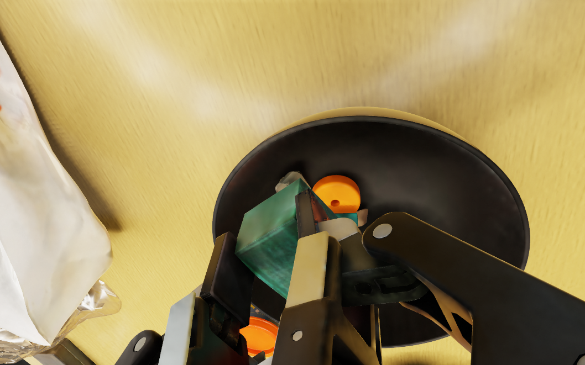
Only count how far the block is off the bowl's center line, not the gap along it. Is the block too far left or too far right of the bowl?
left
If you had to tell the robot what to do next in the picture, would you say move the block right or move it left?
I'd say move it right.
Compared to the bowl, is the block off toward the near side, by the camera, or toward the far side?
Toward the near side, 33.3 mm.
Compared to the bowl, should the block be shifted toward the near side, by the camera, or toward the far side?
Toward the far side, 33.3 mm.
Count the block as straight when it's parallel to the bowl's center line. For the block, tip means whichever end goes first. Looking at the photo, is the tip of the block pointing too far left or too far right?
It's pointing too far left.
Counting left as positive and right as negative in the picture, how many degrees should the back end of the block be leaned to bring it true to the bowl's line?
7°
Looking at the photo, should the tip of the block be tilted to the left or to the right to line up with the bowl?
To the right.
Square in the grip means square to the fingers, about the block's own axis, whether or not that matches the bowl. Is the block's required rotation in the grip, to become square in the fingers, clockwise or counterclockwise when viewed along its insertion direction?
Clockwise
